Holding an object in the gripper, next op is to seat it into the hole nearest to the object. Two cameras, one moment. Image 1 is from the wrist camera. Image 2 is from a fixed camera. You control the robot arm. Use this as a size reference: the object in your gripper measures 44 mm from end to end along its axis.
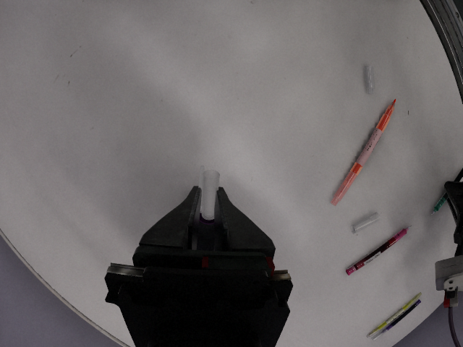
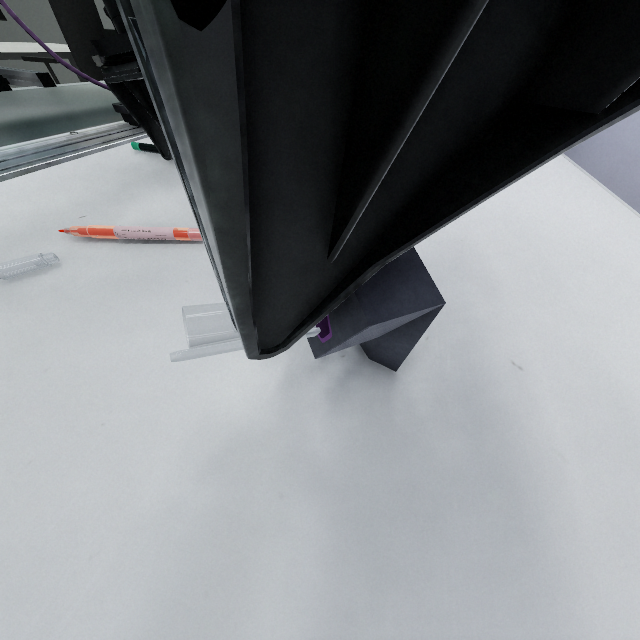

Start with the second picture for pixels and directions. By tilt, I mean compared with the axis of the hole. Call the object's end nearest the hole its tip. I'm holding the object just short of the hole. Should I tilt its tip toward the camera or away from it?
Toward the camera.

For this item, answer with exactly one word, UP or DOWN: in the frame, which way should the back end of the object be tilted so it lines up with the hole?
DOWN

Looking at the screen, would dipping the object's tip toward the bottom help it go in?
No
